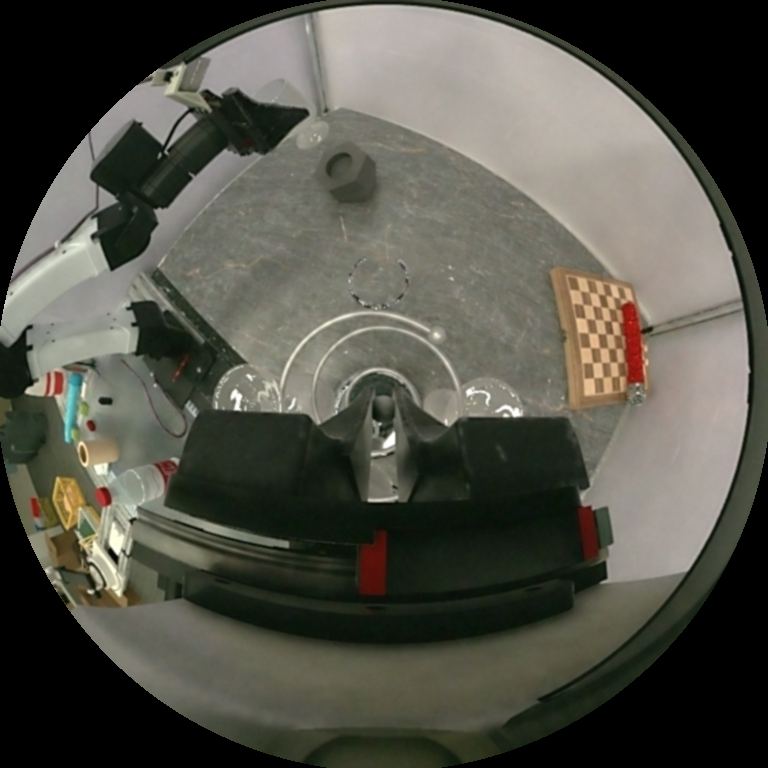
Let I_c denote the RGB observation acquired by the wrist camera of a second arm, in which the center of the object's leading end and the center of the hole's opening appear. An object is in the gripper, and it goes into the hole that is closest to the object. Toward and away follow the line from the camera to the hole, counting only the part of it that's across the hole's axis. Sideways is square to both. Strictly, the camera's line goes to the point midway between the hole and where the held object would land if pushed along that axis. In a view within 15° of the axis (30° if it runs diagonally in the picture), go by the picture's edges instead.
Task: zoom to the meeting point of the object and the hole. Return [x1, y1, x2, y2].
[210, 50, 400, 240]
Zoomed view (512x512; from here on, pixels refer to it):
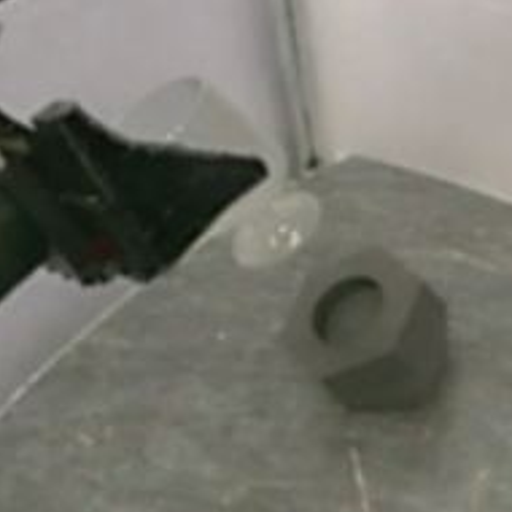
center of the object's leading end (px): (277, 230)
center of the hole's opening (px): (346, 309)
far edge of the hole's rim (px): (324, 292)
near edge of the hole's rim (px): (369, 327)
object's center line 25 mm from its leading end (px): (252, 208)
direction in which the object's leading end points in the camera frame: [0.34, -0.19, 0.92]
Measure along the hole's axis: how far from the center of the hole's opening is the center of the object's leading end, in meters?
Unclear from this far: about 0.0840 to 0.1420 m. A closer look would help.
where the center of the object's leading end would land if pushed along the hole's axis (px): (383, 311)
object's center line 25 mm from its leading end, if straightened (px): (250, 211)
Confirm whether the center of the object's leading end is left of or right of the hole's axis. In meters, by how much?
0.0154 m right
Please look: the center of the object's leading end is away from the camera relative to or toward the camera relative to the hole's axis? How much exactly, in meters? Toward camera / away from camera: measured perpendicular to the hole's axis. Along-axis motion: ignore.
Hard to tell from this view: probably between 0.0320 m toward and 0.0200 m toward. I'd look again from closer, or from another side.
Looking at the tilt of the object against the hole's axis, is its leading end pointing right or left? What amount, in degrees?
5 degrees left
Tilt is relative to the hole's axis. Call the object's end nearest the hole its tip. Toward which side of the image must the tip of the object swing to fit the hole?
Right
